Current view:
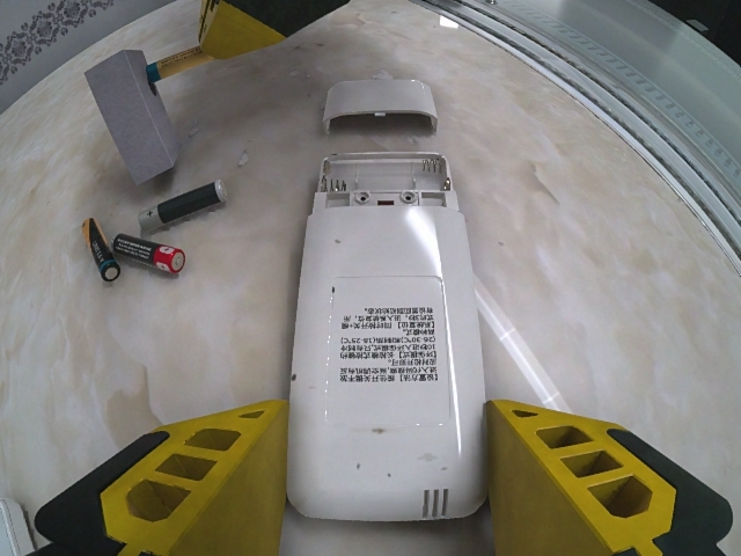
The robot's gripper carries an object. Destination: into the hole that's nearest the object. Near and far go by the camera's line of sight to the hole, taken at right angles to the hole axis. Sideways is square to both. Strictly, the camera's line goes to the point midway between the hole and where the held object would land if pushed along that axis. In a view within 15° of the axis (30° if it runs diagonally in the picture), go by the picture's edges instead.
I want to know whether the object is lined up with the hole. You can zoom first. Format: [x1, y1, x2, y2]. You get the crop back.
[100, 10, 220, 130]
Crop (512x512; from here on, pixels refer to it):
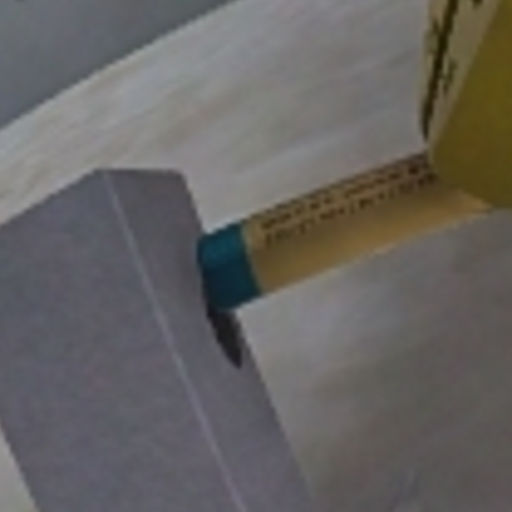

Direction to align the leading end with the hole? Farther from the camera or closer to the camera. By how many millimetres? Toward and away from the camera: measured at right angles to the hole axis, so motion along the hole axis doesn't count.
Unclear from this view: probably between 7.0 mm closer and 5.0 mm farther. A closer look or another angle would help.

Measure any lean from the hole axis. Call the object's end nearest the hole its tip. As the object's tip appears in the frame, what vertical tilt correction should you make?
Tip tilted down

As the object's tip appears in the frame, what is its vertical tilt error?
Tip tilted up

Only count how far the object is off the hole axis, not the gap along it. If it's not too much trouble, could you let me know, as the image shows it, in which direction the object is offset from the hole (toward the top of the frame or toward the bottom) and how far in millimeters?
Toward the top of the frame, 6.2 mm

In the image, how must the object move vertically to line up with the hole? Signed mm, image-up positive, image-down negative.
-6.2 mm

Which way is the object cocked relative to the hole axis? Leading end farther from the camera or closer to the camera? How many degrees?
closer, 1.6°
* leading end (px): (205, 277)
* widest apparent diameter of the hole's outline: 95 px
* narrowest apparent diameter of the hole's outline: 21 px
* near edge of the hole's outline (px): (212, 330)
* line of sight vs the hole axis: 78.1°

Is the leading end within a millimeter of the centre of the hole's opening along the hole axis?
yes
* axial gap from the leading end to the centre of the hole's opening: 0.8 mm
